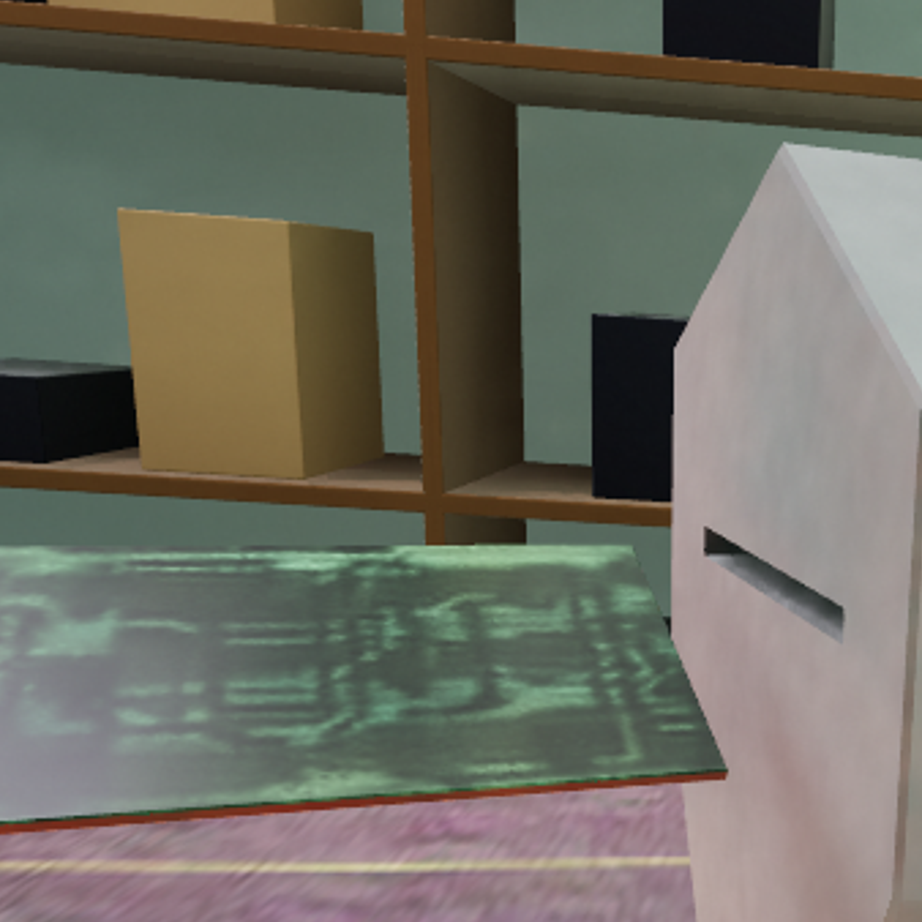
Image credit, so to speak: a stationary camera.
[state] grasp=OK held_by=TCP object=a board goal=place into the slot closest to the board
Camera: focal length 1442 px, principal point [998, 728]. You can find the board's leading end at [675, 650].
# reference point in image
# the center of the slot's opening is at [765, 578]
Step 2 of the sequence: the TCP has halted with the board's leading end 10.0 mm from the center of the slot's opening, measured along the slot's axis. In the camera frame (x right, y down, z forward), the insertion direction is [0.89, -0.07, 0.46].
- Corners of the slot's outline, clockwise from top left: [704, 525], [844, 608], [843, 645], [703, 555]
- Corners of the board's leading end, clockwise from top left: [632, 543], [729, 769], [728, 781], [631, 553]
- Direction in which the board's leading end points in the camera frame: [0.90, -0.06, 0.44]
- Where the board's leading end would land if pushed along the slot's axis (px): [775, 645]
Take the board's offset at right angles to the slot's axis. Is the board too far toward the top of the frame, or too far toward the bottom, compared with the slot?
Too far toward the bottom
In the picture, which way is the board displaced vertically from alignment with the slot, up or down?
Down
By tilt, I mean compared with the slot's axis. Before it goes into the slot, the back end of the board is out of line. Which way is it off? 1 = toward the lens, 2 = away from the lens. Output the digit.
2
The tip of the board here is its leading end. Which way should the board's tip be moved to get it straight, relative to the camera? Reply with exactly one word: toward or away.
away
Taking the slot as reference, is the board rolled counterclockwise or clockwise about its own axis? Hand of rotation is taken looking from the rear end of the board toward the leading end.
Clockwise
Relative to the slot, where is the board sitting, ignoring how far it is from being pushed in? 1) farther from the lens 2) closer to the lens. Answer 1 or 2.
2
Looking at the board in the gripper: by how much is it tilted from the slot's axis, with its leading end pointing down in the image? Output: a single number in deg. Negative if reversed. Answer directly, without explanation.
0
